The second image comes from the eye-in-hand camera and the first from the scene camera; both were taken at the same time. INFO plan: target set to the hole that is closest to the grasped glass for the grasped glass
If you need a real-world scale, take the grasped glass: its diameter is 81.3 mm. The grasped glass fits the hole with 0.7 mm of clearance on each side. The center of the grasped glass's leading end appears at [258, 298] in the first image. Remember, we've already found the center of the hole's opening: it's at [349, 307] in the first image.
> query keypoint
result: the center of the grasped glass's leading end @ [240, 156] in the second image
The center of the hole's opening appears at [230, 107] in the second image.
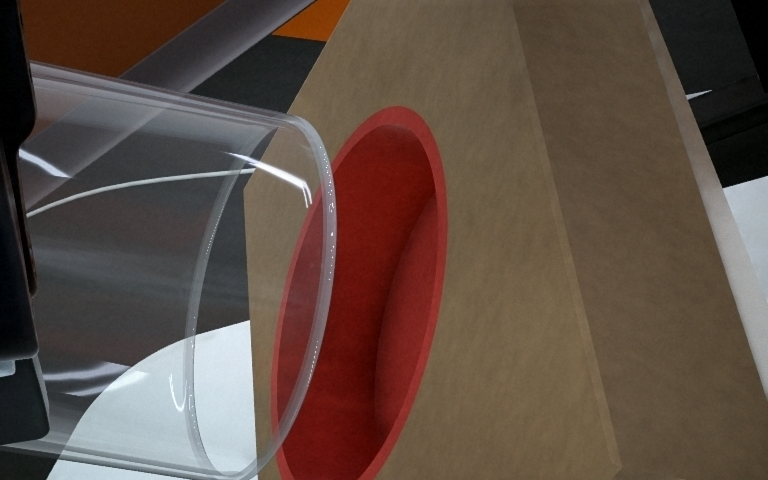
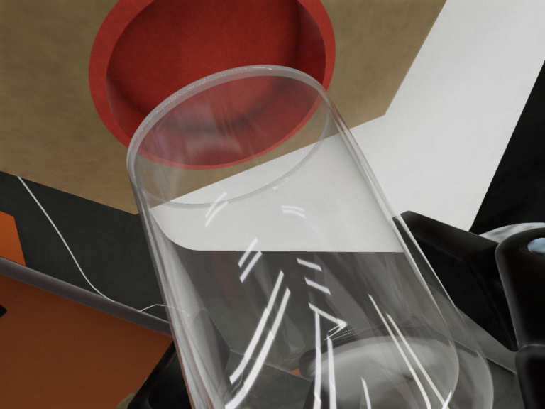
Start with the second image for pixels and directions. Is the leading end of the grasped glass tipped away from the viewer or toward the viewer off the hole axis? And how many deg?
away, 1°

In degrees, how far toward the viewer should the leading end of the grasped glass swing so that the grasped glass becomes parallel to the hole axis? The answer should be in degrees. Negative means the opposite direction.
1

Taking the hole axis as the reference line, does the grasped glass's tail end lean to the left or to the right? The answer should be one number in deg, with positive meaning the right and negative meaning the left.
3

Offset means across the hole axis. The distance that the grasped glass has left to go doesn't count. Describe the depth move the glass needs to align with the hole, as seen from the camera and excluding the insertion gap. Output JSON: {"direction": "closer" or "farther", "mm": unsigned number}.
{"direction": "closer", "mm": 8.0}

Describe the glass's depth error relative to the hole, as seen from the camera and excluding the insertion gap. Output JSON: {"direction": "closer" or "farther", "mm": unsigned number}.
{"direction": "farther", "mm": 8.0}

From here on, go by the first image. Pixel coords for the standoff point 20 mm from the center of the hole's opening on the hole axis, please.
[264, 289]

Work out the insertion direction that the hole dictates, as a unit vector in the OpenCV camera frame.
[0.90, 0.22, 0.38]

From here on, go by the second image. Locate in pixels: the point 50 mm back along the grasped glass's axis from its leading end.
[289, 271]

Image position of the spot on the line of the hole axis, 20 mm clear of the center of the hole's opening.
[246, 147]

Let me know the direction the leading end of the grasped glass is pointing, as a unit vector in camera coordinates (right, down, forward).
[-0.39, -0.87, 0.30]

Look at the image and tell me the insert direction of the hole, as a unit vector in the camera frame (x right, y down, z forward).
[-0.35, -0.89, 0.30]

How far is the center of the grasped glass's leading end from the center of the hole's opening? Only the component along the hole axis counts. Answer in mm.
18.1 mm

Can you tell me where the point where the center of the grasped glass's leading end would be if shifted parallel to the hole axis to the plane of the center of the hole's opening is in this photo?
[227, 123]

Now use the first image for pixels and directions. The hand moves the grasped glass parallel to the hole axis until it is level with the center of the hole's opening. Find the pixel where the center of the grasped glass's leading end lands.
[333, 314]
